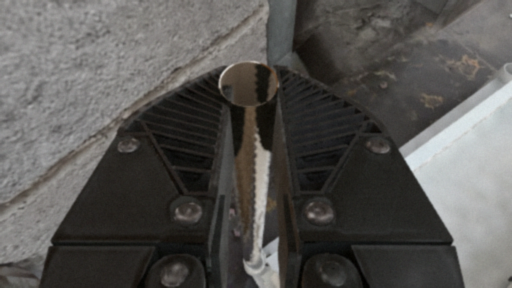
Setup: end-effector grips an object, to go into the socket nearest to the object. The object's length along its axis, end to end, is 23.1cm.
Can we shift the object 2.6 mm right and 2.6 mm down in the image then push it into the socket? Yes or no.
No. Swing the object's top 3 degrees down in the image, pivoting on its bottom. Then make that move, and slide it straight in.
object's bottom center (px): (251, 255)
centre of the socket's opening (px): (254, 259)
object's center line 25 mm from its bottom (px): (251, 249)
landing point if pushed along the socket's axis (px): (251, 256)
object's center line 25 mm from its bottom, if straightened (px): (252, 251)
